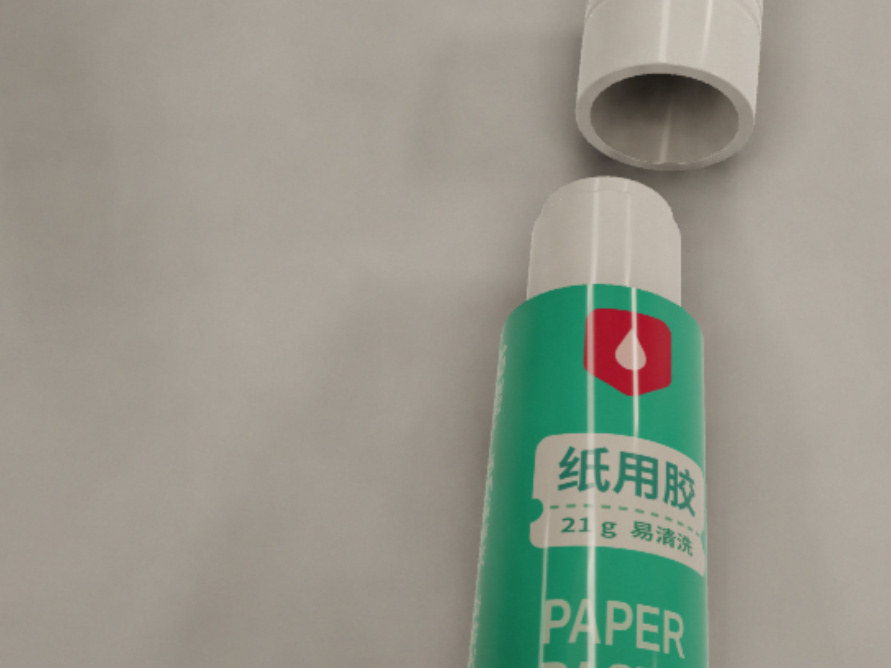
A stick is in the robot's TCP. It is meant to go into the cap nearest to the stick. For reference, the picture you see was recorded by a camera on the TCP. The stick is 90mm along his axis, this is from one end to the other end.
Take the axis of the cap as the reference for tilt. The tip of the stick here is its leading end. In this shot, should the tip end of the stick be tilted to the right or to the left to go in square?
It should be tilted to the right.

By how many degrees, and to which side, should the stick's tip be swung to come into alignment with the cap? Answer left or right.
3 degrees, right

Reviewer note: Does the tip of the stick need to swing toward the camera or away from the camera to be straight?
The tip needs to swing 11° toward the camera.

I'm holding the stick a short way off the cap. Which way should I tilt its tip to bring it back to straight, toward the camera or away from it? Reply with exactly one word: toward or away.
toward

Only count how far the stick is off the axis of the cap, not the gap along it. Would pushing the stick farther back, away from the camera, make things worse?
No

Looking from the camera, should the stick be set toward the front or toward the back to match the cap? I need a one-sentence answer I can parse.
It should be set toward the back.

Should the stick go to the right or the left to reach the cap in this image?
The right
